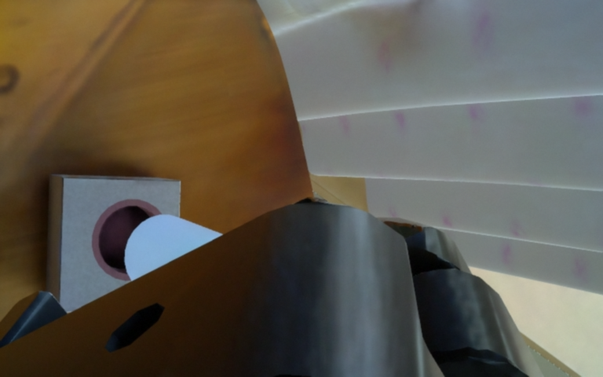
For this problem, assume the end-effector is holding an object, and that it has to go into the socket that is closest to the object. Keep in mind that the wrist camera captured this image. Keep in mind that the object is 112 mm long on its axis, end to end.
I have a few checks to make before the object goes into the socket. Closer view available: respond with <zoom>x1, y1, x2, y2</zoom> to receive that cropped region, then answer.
<zoom>0, 147, 230, 377</zoom>
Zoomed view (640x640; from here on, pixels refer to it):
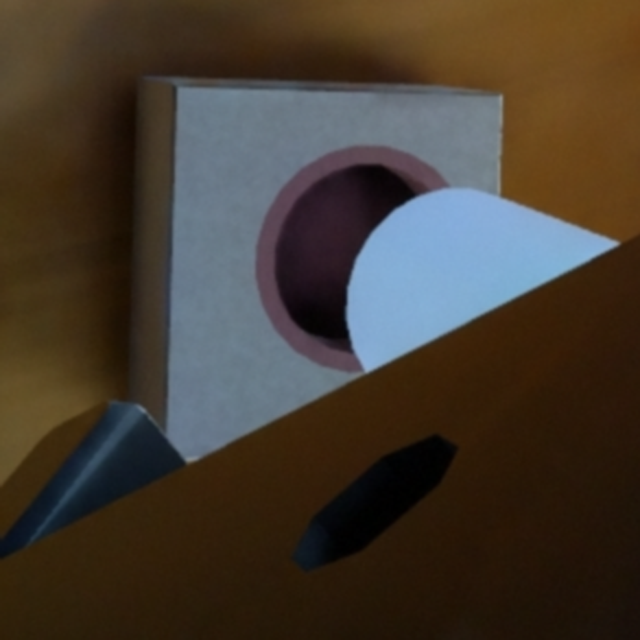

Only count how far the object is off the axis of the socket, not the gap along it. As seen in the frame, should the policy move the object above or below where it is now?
Below

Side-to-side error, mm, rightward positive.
-4.2 mm

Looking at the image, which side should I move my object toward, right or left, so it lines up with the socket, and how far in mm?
Right, 4.2 mm

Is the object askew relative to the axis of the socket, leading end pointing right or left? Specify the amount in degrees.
0°

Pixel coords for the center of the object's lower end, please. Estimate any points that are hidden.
[450, 298]

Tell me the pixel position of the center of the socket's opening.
[366, 259]

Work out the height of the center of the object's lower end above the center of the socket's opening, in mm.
55.5 mm

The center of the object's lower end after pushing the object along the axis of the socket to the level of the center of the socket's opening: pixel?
[335, 244]

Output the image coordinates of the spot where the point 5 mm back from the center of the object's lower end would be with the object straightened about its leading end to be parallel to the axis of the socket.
[463, 304]
